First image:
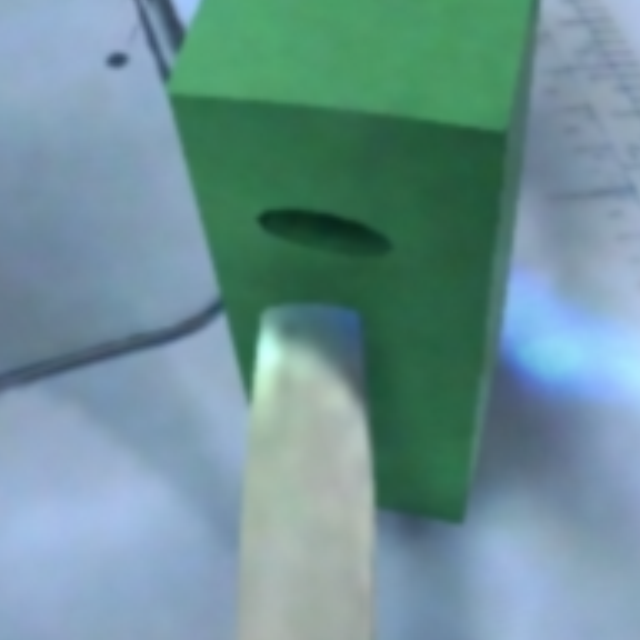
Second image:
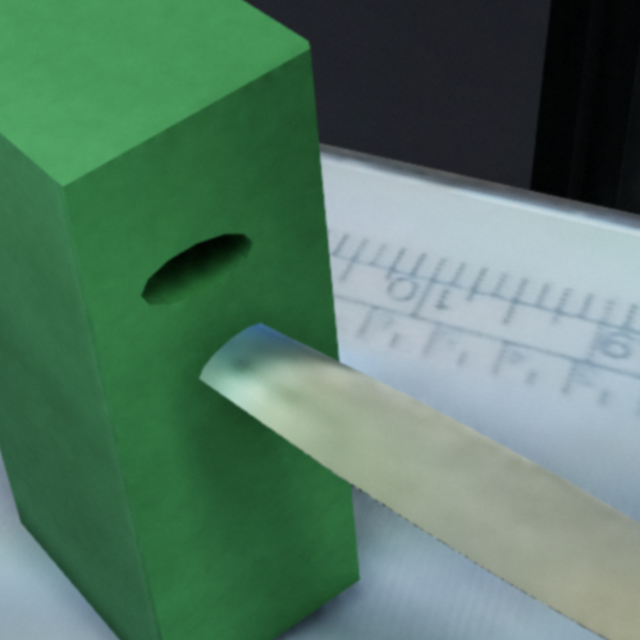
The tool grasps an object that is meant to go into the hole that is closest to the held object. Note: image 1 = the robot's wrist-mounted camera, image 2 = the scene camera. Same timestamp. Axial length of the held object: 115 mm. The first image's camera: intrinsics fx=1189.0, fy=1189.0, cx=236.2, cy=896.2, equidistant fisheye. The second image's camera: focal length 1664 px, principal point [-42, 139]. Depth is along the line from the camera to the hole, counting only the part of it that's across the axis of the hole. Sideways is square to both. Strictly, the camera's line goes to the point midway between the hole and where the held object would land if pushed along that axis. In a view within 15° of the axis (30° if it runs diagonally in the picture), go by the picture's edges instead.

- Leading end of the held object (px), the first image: [311, 314]
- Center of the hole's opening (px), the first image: [324, 232]
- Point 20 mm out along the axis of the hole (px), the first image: [279, 400]
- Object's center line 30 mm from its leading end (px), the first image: [306, 586]
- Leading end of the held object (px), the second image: [232, 352]
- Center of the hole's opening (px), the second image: [197, 269]
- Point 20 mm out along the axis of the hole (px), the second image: [329, 380]
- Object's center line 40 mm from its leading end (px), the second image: [594, 566]
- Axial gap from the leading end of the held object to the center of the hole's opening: 5.3 mm
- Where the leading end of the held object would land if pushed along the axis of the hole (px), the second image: [200, 323]
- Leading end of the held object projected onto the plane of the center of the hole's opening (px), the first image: [322, 273]
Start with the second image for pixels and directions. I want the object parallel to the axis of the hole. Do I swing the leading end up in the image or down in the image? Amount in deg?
Up, 9.6°
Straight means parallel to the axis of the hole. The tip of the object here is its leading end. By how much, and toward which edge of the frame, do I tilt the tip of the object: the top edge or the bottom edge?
9.6° toward the top edge
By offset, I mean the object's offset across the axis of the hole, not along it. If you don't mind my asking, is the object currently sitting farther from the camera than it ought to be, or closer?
farther
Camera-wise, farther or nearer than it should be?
Farther
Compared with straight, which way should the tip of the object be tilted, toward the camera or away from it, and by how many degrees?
Away from the camera, 6.7°
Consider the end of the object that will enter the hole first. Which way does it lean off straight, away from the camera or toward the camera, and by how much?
Toward the camera, 6.7°
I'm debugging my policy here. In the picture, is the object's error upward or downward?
Downward
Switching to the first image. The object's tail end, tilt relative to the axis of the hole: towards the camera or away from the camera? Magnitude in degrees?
Towards, 1.1°
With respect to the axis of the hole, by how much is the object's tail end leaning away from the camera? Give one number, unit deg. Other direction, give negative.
-1.1
